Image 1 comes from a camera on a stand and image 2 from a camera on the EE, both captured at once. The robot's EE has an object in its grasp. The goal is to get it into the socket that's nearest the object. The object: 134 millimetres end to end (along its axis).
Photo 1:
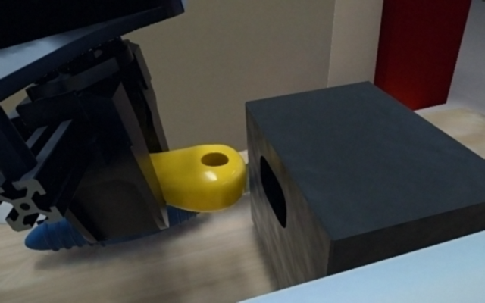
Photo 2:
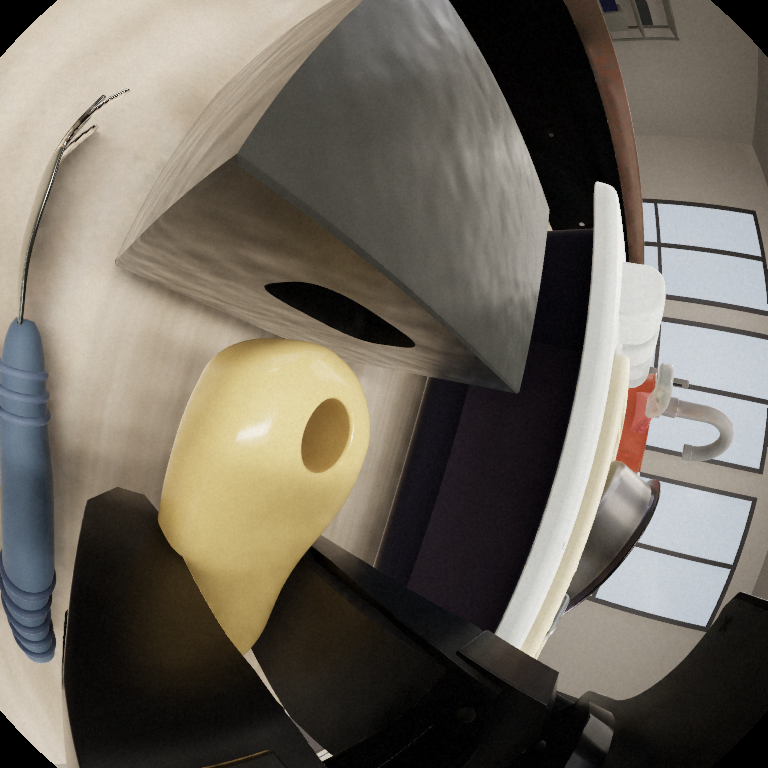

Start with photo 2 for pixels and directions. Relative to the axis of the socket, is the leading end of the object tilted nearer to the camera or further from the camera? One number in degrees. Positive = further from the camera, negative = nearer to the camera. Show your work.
If it were straight, the object would be seen about 83° from end-on
It's seen about 74° from end-on
Its back end leans 83 - 74 = 9° nearer to the camera, so its leading end points further from the camera
So: 9
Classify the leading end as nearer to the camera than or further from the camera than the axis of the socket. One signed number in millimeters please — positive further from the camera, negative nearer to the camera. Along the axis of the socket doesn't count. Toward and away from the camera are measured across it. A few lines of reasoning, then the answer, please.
Photo 2: leading end at (314, 348), socket at (344, 318)
Photo 1: leading end at (246, 174), socket at (272, 190)
Let g be the gap along the axis, d the offset away from photo 2's camera, and s the offset to the right in photo 2
s ≈ -3.0 mm
In photo 2 it looks 5.4 mm out along the axis: 0.97 g + 0.23 d + 0.01 s = 5.4
In photo 1 it looks -7.7 mm across the axis (down is positive): 1.0 d + 0.01 s = -7.7
Solving: g = 7.4 mm, d = -7.7 mm
So: -7.7
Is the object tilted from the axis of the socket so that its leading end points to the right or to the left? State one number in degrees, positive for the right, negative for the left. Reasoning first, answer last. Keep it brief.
Leading end at (314, 348)
30 mm back along its center line: (242, 546)
If it were straight, that would be at (261, 540)
The difference has a component of 16.4 px to the left
At about 6.87 px/mm, that's 16.4 / 6.87 = 2.4 mm
Its back end leans asin(2.4 / 30) = 5° that way, so its leading end points to the right
So: 5
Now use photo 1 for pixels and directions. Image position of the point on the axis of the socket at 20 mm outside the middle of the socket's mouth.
(217, 202)
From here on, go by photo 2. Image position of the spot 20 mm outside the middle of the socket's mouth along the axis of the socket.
(309, 432)
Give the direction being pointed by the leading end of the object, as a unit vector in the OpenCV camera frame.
[0.32, -0.91, 0.26]
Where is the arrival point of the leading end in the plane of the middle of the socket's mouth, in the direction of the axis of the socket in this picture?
(330, 301)
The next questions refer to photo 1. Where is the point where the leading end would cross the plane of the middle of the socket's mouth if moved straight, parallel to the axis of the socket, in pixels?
(265, 170)
